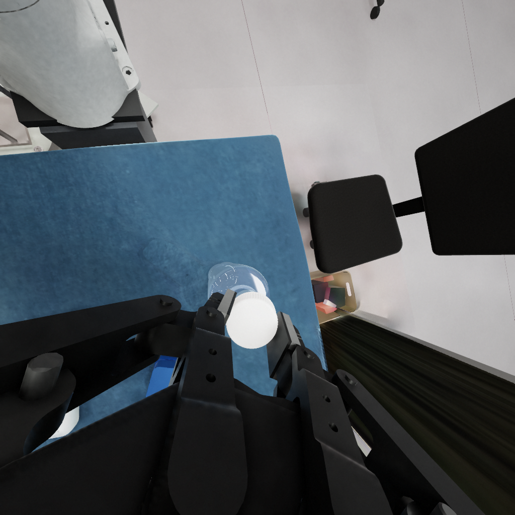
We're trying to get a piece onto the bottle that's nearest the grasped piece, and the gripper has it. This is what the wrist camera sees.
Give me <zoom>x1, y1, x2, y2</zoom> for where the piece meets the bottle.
<zoom>200, 280, 300, 380</zoom>
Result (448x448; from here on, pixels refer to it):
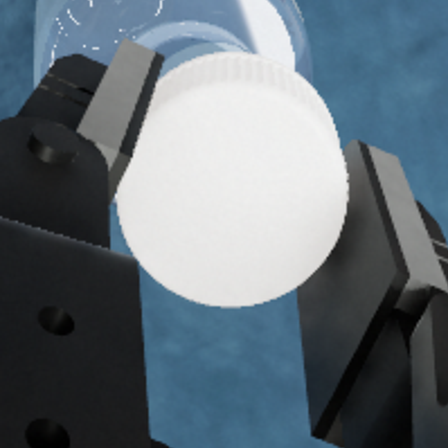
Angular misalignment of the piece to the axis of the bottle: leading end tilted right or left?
right
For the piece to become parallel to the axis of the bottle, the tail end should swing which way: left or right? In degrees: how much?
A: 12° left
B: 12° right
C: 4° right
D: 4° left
B
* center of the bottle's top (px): (187, 105)
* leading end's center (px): (231, 157)
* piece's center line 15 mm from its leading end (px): (232, 197)
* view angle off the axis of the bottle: 17°
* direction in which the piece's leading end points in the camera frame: [-0.04, -0.05, 1.00]
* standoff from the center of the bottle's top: 35 mm
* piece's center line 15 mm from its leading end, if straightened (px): (257, 190)
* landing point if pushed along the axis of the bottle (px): (189, 103)
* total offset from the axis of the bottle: 1 mm
